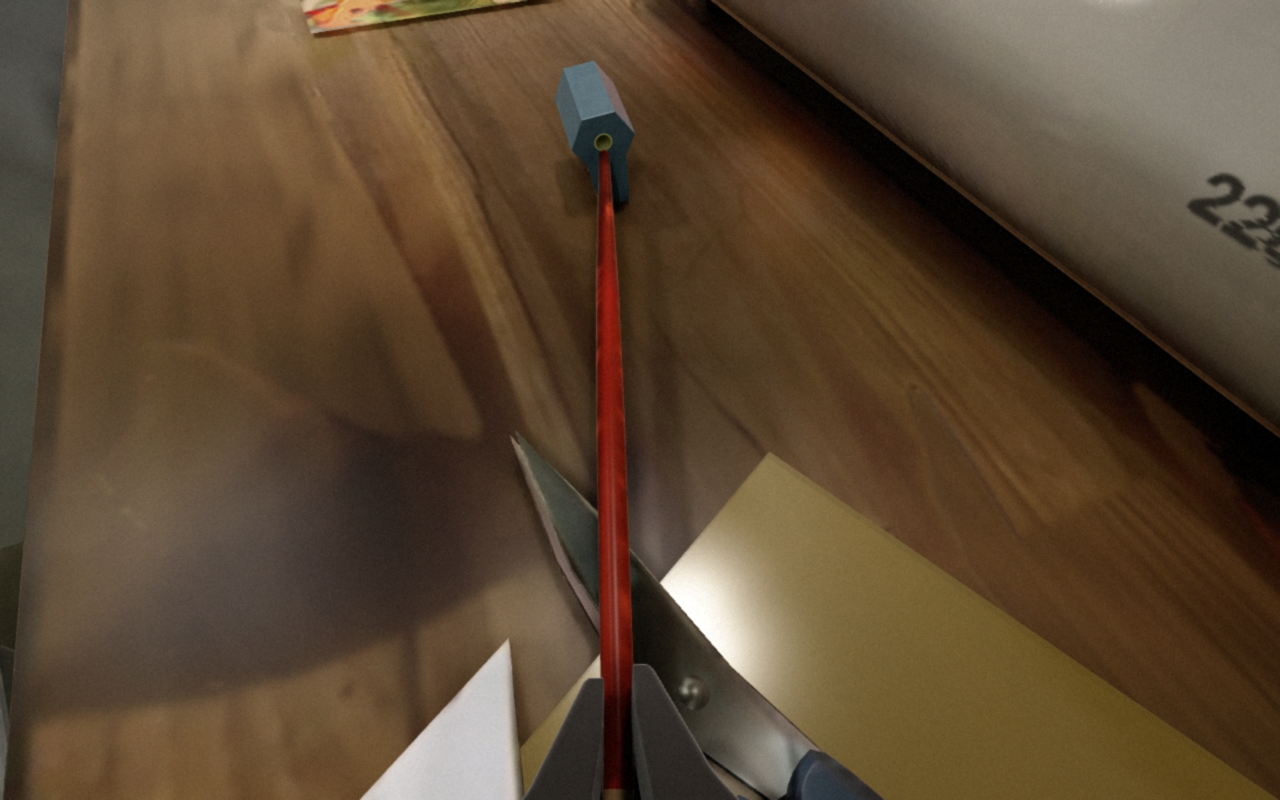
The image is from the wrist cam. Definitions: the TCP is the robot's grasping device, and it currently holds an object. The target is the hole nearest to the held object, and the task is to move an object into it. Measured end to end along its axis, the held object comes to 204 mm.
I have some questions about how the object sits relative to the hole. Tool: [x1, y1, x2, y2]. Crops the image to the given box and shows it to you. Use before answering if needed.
[590, 100, 690, 200]
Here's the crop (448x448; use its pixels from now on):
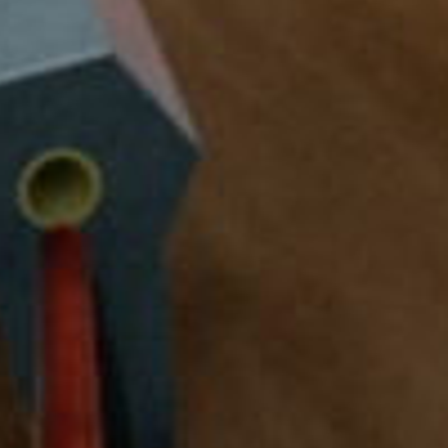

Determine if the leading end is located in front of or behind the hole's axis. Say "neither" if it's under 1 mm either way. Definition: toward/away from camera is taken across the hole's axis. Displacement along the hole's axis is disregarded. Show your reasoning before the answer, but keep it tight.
Leading end at x=62, y=239, hole at x=59, y=189
Gap along the axis ≈ 2.1 mm
Pushed straight in, it lands at x=56, y=223
Its miss has a component of 29.7 px away from the viewer
Scale that way ≈ 12.19 px/mm
Offset = 29.7 / 12.19 = 2.4 mm
Answer: Behind

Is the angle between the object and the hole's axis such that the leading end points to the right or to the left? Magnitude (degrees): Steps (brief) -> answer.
Leading end at x=62, y=239
10 mm back along its center line: x=63, y=321
If it were straight, that would be at x=92, y=318
The difference has a component of 27.8 px to the left
At about 14.07 px/mm, that's 27.8 / 14.07 = 2.0 mm
Its back end leans asin(2.0 / 10) = 12° that way, so its leading end points to the right
Answer: Right, 12°

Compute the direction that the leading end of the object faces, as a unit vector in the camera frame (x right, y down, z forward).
[-0.04, -0.82, 0.58]

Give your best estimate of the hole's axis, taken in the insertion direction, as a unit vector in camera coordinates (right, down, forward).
[-0.24, -0.79, 0.56]

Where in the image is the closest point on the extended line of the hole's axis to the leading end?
x=65, y=205
